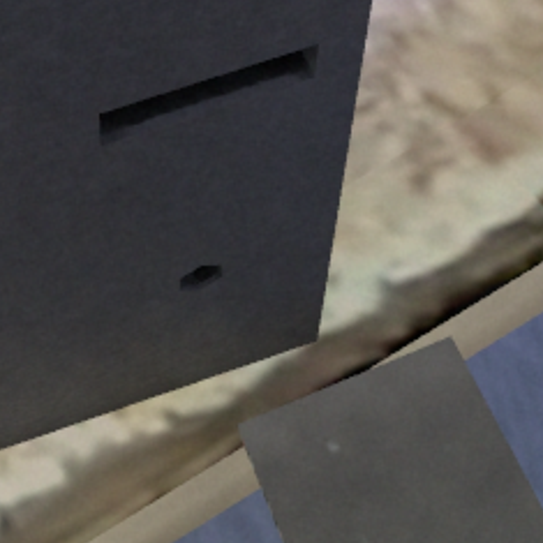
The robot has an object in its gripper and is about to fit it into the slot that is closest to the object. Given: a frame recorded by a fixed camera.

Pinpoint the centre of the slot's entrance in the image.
(209, 95)
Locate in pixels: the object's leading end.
(345, 388)
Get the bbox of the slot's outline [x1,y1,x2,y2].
[99, 43, 319, 146]
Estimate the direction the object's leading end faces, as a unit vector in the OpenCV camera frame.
[-0.35, -0.81, 0.47]
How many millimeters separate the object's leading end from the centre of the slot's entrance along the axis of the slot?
35 mm
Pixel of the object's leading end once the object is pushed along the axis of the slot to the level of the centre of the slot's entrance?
(209, 95)
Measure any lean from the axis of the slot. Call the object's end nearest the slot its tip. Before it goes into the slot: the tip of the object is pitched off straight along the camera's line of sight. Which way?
Toward the lens
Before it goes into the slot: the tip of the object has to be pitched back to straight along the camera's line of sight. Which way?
Away from the lens
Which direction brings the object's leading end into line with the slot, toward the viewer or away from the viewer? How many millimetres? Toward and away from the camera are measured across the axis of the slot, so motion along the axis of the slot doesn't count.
0 mm
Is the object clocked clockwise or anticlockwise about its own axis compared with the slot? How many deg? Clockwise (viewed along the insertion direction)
8.3 degrees anticlockwise
